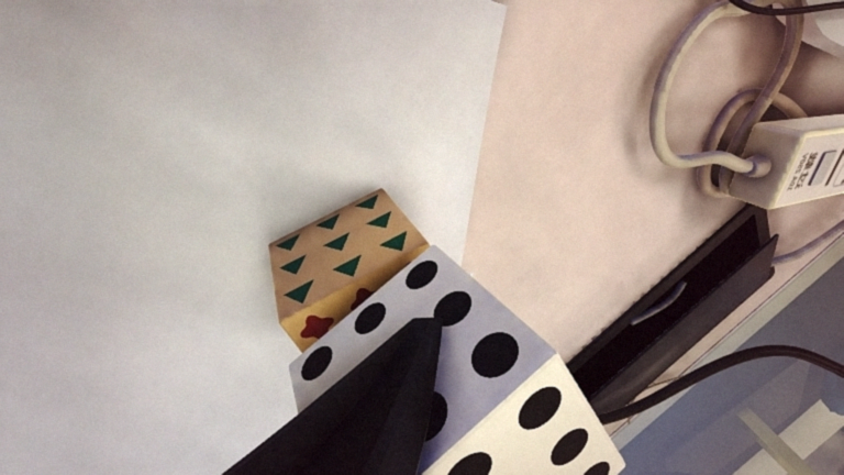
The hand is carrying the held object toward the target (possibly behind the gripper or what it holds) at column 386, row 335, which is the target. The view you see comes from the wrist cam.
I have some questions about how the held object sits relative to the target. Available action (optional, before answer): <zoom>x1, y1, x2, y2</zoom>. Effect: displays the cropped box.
<zoom>180, 90, 550, 460</zoom>
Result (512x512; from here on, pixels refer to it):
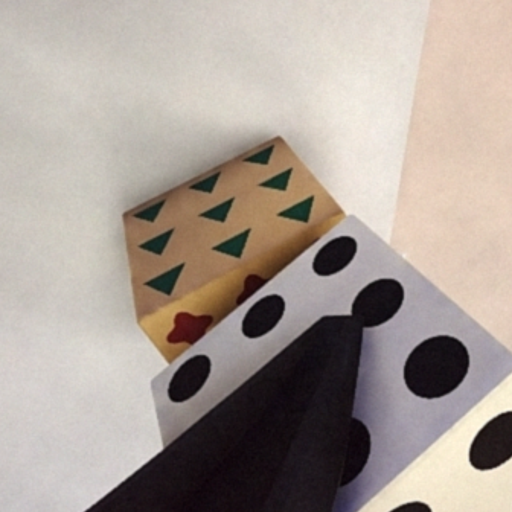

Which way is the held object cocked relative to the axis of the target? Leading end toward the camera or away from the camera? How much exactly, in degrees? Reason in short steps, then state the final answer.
If it were straight, the held object would be seen about 47° from end-on
It's seen about 43° from end-on
Its tail end leans 47 - 43 = 4° toward the camera, so its leading end points away from the camera
Answer: away, 4°

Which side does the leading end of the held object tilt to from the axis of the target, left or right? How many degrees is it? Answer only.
left, 3°

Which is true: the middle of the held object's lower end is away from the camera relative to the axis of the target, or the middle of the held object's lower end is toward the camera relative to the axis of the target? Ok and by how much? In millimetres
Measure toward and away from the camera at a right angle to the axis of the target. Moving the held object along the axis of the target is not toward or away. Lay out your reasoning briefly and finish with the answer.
Leading end at [318, 362], target at [285, 340]
Gap along the axis ≈ 16.6 mm
Pushed straight on, it lands at [297, 321]
Its miss has a component of 11.2 px toward the camera
Scale that way ≈ 2.71 px/mm
Offset = 11.2 / 2.71 = 4.1 mm
Answer: toward, 4.1 mm

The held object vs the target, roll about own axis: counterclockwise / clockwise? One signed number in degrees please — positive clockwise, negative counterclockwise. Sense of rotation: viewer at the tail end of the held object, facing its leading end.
-12

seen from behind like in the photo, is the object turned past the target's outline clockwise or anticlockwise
anticlockwise

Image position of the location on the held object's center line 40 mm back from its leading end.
[398, 489]

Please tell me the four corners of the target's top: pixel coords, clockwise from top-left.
[134, 322], [345, 211], [402, 353], [234, 450]

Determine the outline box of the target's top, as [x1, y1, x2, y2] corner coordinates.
[134, 211, 402, 450]

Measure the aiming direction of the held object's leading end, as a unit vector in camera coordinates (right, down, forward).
[-0.40, -0.36, 0.84]

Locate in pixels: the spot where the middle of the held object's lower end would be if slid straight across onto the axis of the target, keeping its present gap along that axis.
[305, 382]
